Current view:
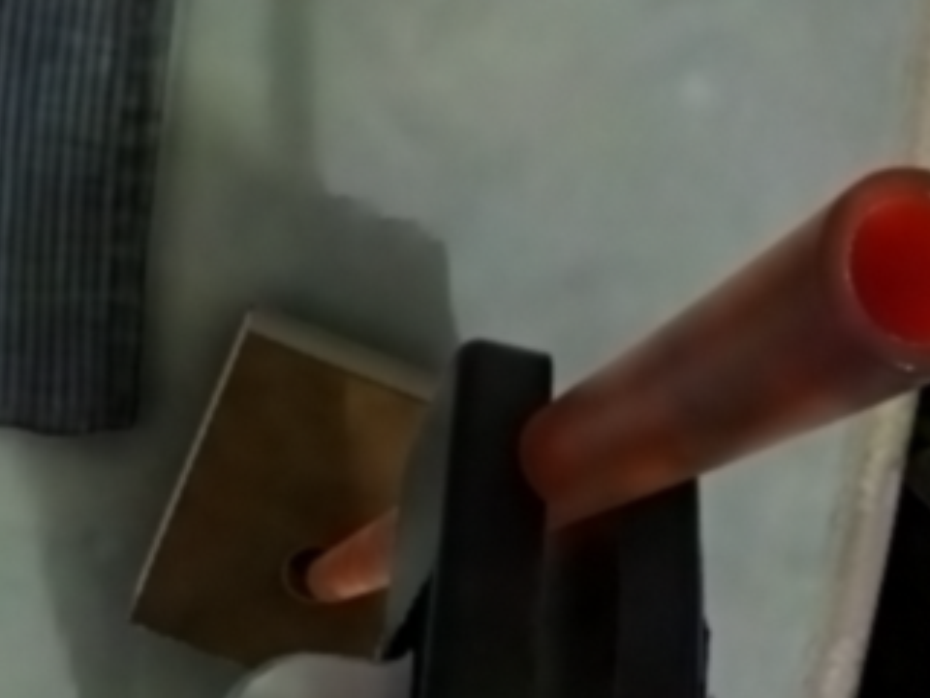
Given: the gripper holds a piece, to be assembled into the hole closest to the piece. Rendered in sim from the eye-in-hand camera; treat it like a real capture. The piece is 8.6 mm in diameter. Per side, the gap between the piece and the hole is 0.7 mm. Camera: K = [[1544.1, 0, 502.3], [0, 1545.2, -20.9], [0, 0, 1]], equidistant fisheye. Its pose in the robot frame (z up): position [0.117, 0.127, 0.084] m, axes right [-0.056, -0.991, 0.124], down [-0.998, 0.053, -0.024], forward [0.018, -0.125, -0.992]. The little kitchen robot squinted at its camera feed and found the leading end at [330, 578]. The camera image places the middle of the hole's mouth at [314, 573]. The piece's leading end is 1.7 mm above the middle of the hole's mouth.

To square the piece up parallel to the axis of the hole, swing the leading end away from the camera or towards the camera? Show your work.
Leading end at [330, 578]
50 mm back along its center line: [364, 562]
If it were straight, that would be at [337, 695]
The difference has a component of 121.3 px towards the camera
At about 6.13 px/mm, that's 121.3 / 6.13 = 19.8 mm
Its back end leans asin(19.8 / 50) = 23° that way, so its leading end points away from the camera
=> towards
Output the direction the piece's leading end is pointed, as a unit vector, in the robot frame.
[-0.39, 0.12, -0.91]
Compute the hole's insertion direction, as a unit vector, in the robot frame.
[0.00, 0.00, -1.00]
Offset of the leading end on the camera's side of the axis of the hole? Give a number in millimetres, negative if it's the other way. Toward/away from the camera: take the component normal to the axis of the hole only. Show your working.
Leading end at [330, 578], hole at [314, 573]
Gap along the axis ≈ 1.7 mm
Pushed straight in, it lands at [330, 575]
Its miss has a component of 1.7 px away from the camera
Scale that way ≈ 5.13 px/mm
Offset = 1.7 / 5.13 = 0.3 mm
=> -0.3
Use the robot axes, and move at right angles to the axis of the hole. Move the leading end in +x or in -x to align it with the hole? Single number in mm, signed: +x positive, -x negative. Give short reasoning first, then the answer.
Move right ≈ -2.9 mm, along [-0.05, -1.00, 0.00]
Move away from the camera ≈ -0.3 mm, along [-1.00, 0.05, 0.00]
x: -2.9 × -0.05 + -0.3 × -1.0 = 0.4 mm
=> 0.4
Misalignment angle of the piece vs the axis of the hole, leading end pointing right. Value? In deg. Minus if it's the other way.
-6
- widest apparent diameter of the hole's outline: 57 px
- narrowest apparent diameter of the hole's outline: 51 px
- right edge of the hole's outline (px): [342, 573]
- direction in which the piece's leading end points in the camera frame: [-0.21, 0.42, 0.88]
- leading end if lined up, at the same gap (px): [314, 577]
